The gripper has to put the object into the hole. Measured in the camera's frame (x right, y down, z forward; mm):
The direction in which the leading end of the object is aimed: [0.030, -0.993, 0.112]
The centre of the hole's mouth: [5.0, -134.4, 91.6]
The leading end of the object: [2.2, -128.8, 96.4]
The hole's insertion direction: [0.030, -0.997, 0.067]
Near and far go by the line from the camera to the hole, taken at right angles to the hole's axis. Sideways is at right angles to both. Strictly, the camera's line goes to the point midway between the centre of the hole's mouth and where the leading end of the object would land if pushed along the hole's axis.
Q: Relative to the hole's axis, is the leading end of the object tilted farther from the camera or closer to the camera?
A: Farther
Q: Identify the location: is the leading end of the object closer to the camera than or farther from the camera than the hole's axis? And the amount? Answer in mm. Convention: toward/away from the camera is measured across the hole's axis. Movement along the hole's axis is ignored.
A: 5.2 mm farther
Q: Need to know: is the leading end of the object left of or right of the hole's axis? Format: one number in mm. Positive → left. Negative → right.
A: +2.5
